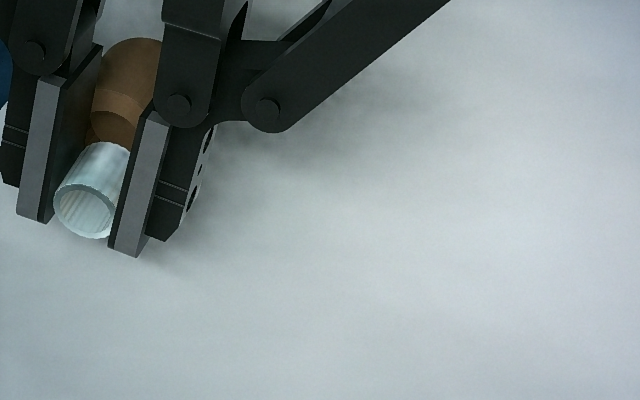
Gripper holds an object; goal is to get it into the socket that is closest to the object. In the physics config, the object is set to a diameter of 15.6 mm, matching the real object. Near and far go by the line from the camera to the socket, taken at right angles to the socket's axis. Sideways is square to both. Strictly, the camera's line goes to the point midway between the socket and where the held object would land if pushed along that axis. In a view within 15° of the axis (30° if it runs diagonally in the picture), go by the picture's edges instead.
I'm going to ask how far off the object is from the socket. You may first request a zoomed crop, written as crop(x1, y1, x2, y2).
crop(10, 90, 210, 290)
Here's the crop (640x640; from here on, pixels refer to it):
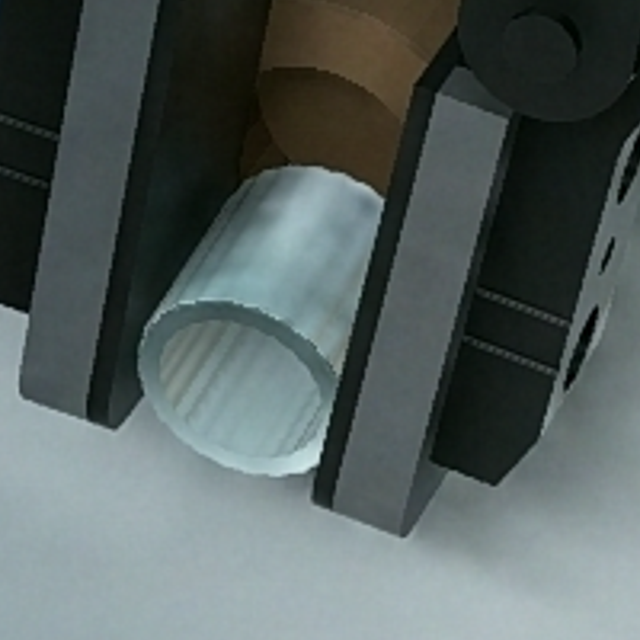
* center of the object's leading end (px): [328, 249]
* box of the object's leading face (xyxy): [226, 159, 431, 336]
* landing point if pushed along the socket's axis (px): [338, 235]
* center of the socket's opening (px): [315, 168]
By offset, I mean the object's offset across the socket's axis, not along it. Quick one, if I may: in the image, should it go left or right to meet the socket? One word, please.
left
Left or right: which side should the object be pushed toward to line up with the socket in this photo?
left
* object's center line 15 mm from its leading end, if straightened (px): [253, 354]
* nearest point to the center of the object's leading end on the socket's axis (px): [305, 181]
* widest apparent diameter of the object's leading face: 222 px
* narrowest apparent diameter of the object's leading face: 158 px
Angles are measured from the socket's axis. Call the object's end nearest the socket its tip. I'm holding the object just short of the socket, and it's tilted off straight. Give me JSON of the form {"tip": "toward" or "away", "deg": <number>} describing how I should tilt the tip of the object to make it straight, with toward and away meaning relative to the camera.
{"tip": "away", "deg": 7}
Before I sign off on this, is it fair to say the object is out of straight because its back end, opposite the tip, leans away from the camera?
Yes
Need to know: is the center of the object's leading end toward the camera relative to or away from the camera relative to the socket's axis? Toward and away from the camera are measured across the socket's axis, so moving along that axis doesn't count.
away
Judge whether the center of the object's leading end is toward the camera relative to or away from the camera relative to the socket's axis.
away
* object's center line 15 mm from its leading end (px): [249, 376]
